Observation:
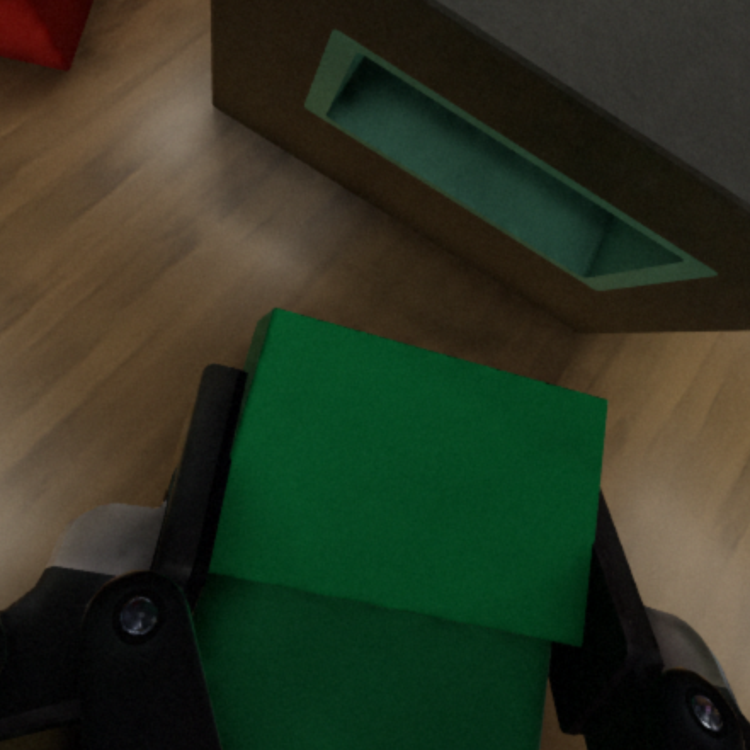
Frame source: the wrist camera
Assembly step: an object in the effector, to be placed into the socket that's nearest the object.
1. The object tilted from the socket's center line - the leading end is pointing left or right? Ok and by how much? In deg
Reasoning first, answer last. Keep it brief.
Leading end at [421, 357]
50 mm back along its center line: [358, 666]
If it were straight, that would be at [284, 633]
The difference has a component of 82.1 px right
At about 6.25 px/mm, that's 82.1 / 6.25 = 13.1 mm
Its rear end leans asin(13.1 / 50) = 15° that way, so its leading end points left
Answer: left, 15 deg

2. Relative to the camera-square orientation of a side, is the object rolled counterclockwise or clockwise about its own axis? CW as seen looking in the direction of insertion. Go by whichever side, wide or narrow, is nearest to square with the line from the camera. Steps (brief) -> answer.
Across its leading end, its midline runs from [264, 314] to [565, 397]
Square to the camera, that would run from [267, 320] to [585, 397]
So it's rolled about 18° clockwise
Answer: clockwise

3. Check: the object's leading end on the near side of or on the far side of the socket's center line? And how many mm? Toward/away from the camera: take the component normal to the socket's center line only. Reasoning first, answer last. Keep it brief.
Leading end at [421, 357], socket at [486, 180]
Gap along the axis ≈ 31.0 mm
Pushed straight in, it lands at [488, 223]
Its miss has a component of 36.8 px to the far side
Scale that way ≈ 1.82 px/mm
Offset = 36.8 / 1.82 = 20.2 mm
Answer: far side, 20.2 mm

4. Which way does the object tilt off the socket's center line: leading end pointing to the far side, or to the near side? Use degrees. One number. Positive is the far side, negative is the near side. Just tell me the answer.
-1
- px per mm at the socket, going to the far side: 2.1
